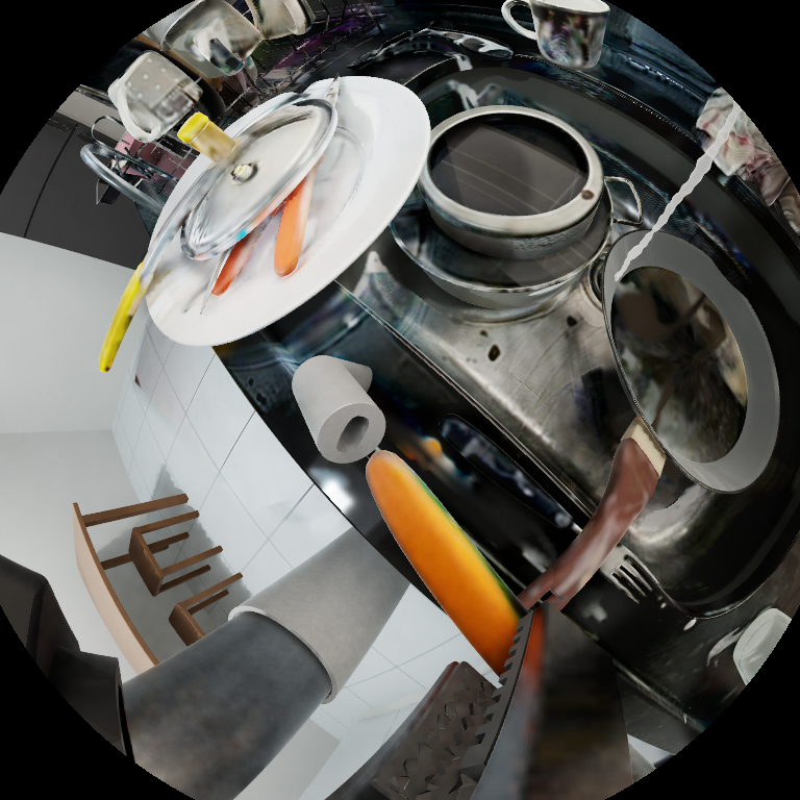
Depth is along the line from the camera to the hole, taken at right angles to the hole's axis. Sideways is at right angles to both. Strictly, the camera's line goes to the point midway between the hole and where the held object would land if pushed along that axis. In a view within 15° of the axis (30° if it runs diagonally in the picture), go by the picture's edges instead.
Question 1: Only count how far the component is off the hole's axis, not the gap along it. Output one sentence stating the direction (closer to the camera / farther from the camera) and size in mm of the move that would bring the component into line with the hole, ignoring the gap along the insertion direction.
Move it 5.6 mm farther from the camera.
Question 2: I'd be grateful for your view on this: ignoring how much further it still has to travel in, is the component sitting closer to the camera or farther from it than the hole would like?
closer
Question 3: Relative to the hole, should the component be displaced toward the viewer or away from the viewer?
Away from the viewer
